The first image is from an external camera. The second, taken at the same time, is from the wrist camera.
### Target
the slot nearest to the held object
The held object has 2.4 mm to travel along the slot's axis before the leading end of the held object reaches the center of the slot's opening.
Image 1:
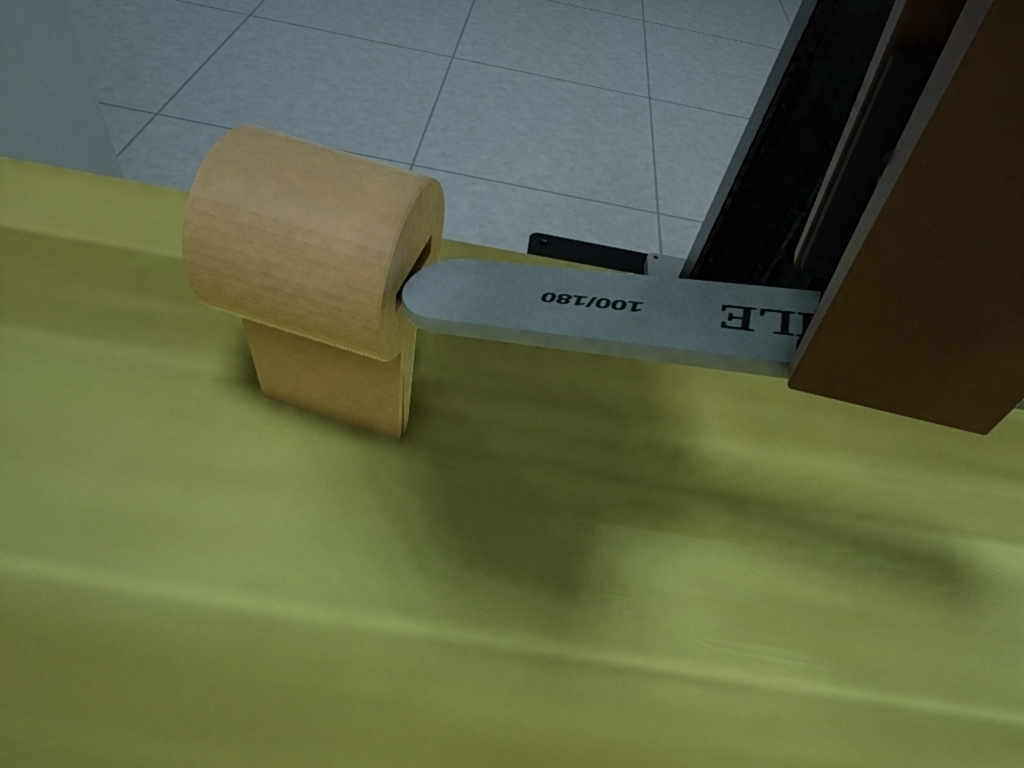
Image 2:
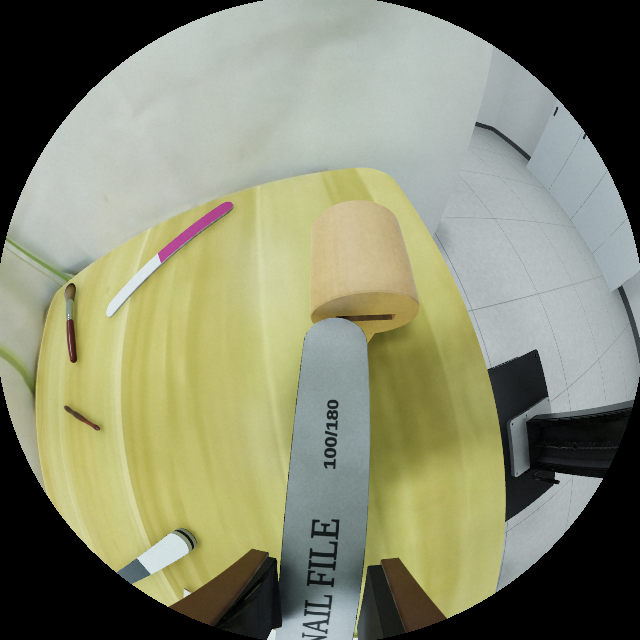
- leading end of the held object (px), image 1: (407, 289)
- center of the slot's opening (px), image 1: (414, 272)
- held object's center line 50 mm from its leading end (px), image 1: (668, 318)
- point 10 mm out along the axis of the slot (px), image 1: (459, 286)
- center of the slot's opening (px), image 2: (365, 318)
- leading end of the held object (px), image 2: (336, 320)
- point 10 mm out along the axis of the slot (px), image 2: (367, 345)
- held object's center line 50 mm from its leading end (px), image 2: (328, 486)
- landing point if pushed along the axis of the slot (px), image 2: (335, 313)
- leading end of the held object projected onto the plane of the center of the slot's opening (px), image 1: (396, 285)
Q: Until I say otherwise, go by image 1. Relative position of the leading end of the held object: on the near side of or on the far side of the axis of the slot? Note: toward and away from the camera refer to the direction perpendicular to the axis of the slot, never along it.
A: near side
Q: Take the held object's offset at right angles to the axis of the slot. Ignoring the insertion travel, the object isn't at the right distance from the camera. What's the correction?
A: Move it farther from the camera.
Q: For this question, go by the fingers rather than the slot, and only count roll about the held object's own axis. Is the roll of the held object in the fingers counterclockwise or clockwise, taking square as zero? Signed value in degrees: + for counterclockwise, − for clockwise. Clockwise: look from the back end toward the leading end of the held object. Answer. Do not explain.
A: -1
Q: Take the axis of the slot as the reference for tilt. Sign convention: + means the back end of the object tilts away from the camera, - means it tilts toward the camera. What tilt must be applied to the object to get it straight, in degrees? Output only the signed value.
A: +13
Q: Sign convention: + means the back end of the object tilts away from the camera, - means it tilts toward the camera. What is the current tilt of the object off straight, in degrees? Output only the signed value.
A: -13
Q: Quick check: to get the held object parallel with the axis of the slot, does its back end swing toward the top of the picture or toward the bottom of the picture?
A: down
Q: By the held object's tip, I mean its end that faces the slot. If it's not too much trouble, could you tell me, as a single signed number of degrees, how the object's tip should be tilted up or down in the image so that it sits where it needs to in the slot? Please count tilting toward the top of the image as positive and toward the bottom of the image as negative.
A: +10°
